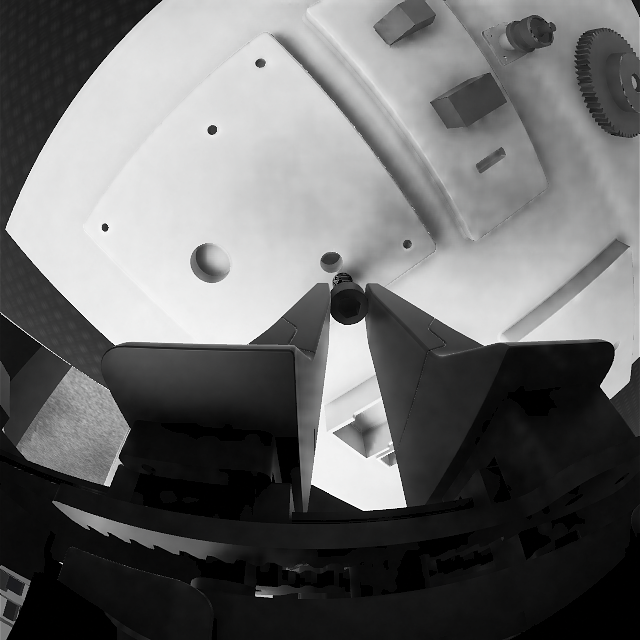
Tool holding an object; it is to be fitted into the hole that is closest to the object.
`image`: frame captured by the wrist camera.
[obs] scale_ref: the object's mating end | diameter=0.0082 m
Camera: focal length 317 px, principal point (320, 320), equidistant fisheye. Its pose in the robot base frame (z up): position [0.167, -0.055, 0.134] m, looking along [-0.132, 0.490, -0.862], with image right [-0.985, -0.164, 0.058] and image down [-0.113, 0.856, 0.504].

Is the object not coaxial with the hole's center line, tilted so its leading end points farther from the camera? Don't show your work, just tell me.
Yes
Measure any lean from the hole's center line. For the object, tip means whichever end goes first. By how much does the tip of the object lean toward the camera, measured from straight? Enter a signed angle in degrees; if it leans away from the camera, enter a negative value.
-7°
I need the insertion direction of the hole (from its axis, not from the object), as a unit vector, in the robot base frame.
[0.00, 0.00, -1.00]
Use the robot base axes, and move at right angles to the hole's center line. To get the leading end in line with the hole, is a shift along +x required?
Yes
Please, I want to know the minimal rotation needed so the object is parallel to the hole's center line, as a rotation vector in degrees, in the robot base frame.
[-6, -3, 0]
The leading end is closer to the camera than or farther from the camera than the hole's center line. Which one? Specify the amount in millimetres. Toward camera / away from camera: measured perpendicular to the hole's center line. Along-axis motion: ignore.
8.7 mm farther
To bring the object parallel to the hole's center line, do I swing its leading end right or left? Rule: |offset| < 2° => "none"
none
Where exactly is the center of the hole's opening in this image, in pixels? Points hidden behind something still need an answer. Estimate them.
(331, 262)
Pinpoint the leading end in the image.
(342, 281)
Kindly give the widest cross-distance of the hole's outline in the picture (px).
22
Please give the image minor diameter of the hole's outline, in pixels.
21
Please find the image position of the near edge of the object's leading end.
(339, 272)
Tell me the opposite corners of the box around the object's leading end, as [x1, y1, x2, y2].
[332, 272, 352, 291]
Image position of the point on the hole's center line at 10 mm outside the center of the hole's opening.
(334, 271)
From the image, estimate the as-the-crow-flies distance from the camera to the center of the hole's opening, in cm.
12.7 cm
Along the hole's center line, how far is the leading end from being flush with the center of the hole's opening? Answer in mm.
1.8 mm
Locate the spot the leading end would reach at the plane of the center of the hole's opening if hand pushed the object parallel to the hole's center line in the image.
(341, 280)
